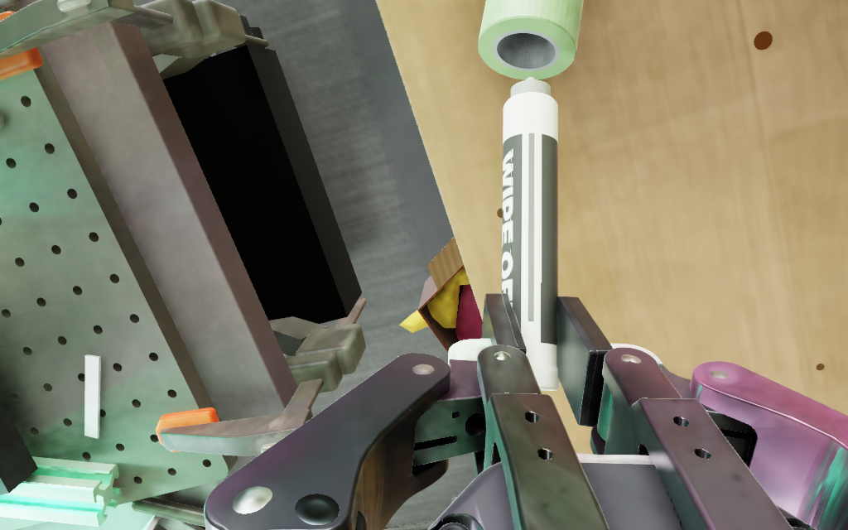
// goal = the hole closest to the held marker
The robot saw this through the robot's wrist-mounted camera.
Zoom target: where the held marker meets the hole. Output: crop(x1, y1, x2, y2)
crop(400, 0, 780, 380)
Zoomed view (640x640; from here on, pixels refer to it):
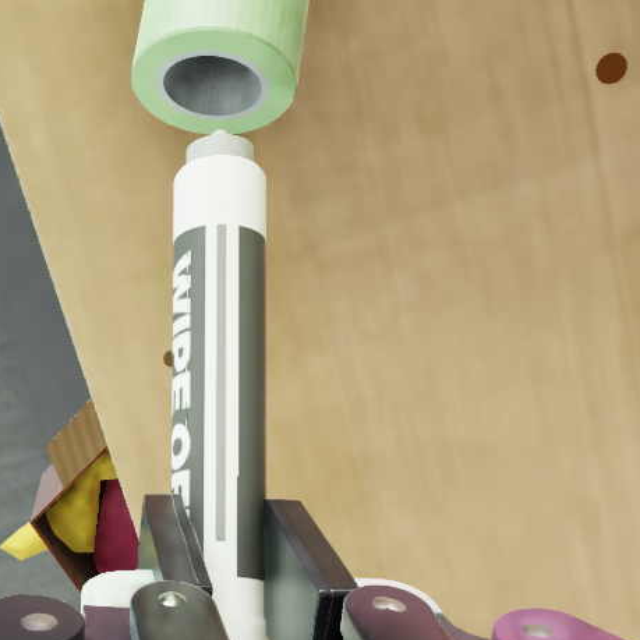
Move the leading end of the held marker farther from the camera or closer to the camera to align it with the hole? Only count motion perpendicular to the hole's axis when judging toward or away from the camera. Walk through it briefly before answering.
Leading end at (219, 130), hole at (212, 86)
Gap along the axis ≈ 13.8 mm
Pushed straight in, it lands at (229, 71)
Its miss has a component of 17.2 px closer to the camera
Scale that way ≈ 3.17 px/mm
Offset = 17.2 / 3.17 = 5.4 mm
Answer: farther
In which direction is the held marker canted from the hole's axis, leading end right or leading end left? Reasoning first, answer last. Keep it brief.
Leading end at (219, 130)
50 mm back along its center line: (218, 373)
If it were straight, that would be at (181, 364)
The difference has a component of 38.6 px right
At about 5.39 px/mm, that's 38.6 / 5.39 = 7.2 mm
Its tail end leans asin(7.2 / 50) = 8° that way, so its leading end points left
Answer: left
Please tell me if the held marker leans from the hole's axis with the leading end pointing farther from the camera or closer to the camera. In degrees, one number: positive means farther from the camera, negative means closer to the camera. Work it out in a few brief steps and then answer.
If it were straight, the held marker would be seen about 56° from end-on
It's seen about 61° from end-on
Its tail end leans 61 - 56 = 5° farther from the camera, so its leading end points closer to the camera
Answer: -5
